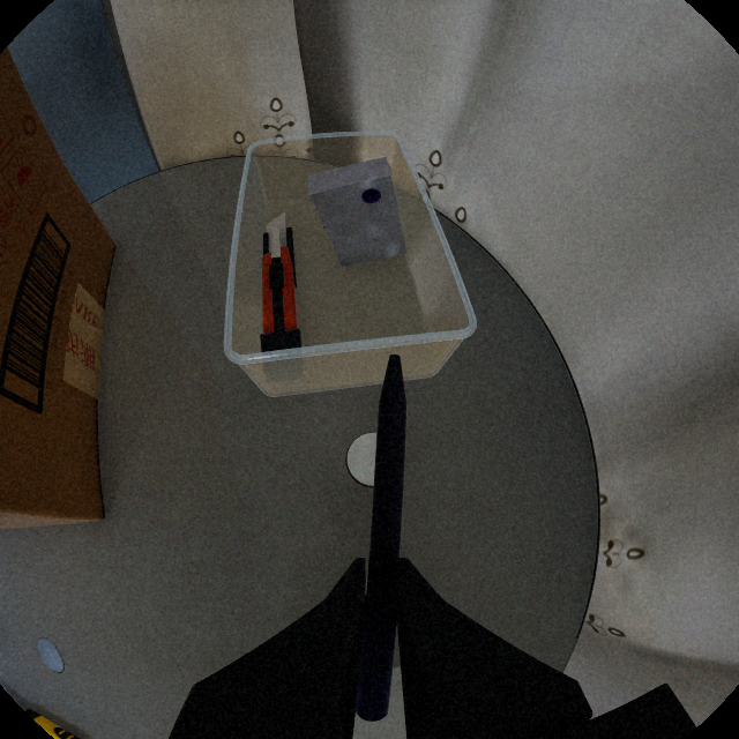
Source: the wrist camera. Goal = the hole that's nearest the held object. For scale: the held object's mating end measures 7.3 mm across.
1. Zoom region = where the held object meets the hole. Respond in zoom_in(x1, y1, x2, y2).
zoom_in(220, 50, 610, 440)
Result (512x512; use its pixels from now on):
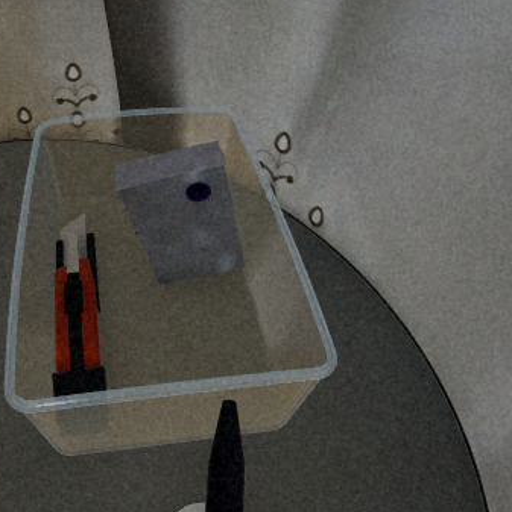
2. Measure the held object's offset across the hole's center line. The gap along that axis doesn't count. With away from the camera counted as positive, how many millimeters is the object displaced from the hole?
-1.6 mm
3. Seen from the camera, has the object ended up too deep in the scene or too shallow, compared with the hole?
Too shallow
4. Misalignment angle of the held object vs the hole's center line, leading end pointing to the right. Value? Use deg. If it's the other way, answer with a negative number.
9.1
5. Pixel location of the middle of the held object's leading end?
(229, 399)
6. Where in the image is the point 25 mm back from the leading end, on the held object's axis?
(225, 487)
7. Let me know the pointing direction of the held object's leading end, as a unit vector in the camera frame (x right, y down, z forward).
[0.06, -0.93, 0.36]
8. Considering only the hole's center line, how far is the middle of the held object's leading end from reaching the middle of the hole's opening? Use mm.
92.8 mm
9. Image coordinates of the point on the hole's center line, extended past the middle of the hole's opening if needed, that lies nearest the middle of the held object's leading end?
(230, 401)
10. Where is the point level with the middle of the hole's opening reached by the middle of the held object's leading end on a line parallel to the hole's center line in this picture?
(197, 189)
